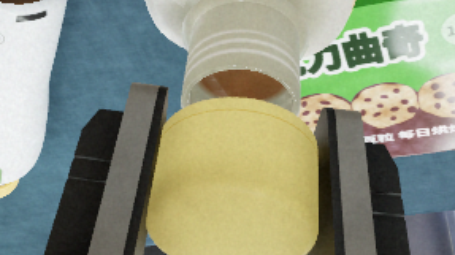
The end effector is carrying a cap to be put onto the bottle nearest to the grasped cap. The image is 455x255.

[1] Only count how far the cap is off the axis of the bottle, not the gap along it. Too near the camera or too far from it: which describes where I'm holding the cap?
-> Too near the camera.
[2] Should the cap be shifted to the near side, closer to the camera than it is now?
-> No
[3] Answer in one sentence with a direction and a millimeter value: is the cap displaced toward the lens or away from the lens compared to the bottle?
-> It is displaced 5.0 mm toward the lens.
